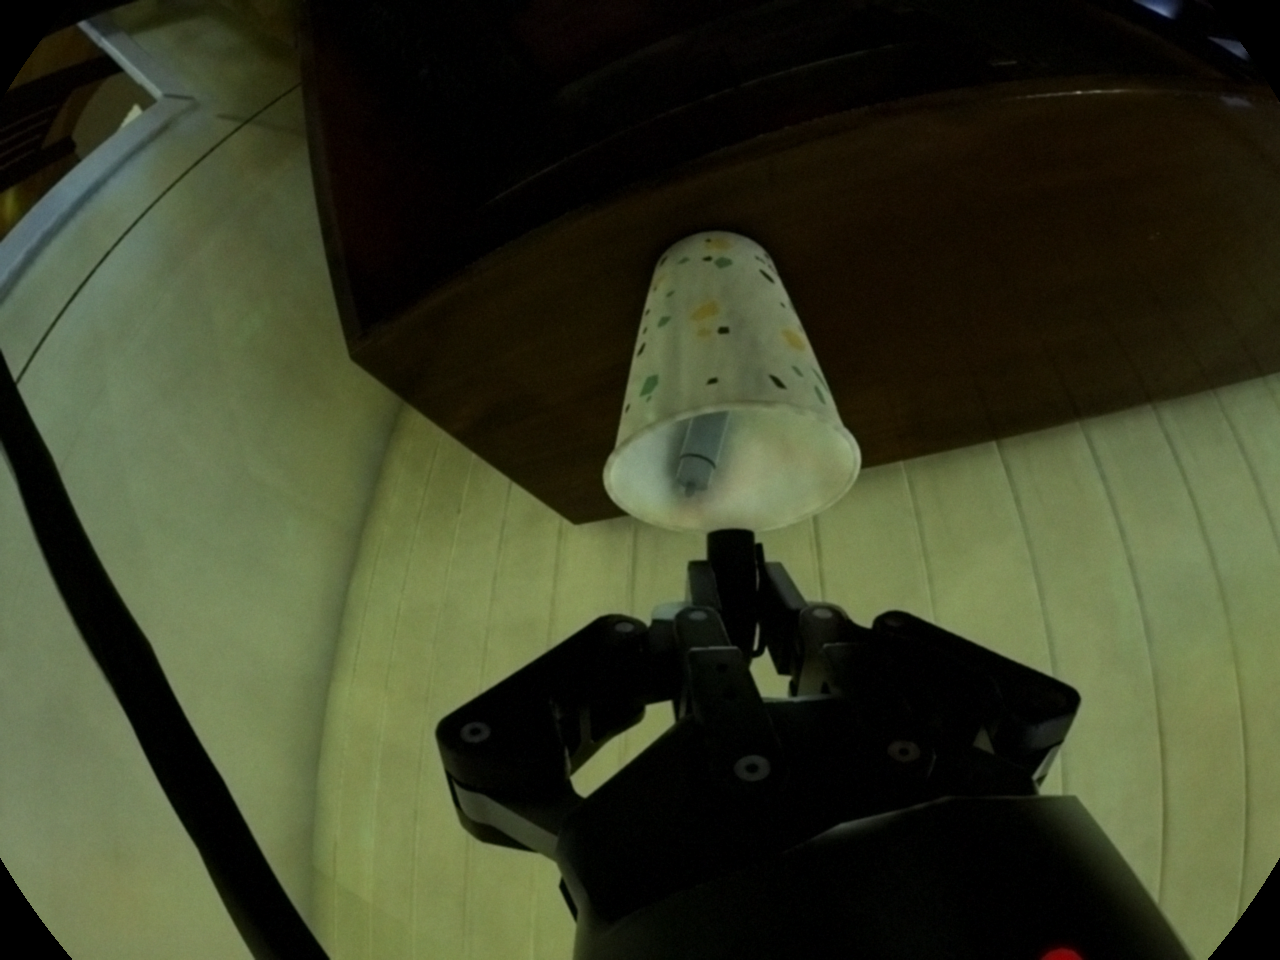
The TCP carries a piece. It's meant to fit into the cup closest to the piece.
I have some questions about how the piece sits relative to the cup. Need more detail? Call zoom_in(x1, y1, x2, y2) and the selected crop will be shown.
zoom_in(450, 240, 960, 750)
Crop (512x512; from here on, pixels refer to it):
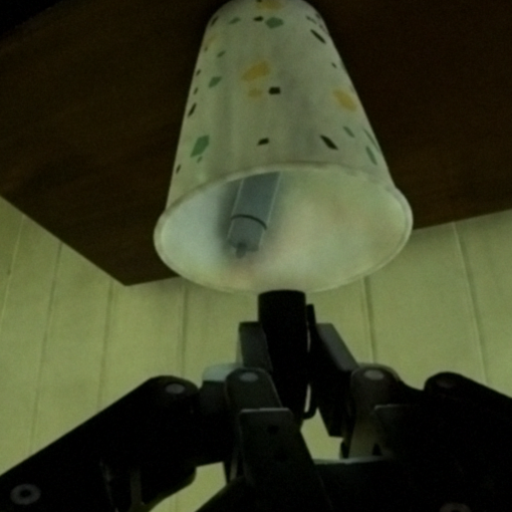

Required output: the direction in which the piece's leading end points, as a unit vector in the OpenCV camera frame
[0.02, -0.93, 0.37]

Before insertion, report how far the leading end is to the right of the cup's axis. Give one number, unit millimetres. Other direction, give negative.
-1.3

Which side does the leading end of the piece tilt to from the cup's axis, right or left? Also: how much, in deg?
0°

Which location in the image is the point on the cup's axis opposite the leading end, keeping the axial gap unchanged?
(285, 284)

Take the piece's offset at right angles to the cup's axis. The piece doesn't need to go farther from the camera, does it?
No, it doesn't.

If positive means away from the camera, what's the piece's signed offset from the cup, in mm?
+9.4 mm

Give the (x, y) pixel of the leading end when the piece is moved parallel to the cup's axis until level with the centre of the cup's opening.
(280, 257)

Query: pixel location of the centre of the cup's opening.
(283, 244)

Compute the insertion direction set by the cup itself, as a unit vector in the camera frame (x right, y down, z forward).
[0.04, -0.87, 0.50]

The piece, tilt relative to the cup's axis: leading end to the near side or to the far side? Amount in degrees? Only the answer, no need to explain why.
8° to the near side

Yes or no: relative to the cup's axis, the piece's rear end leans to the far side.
Yes
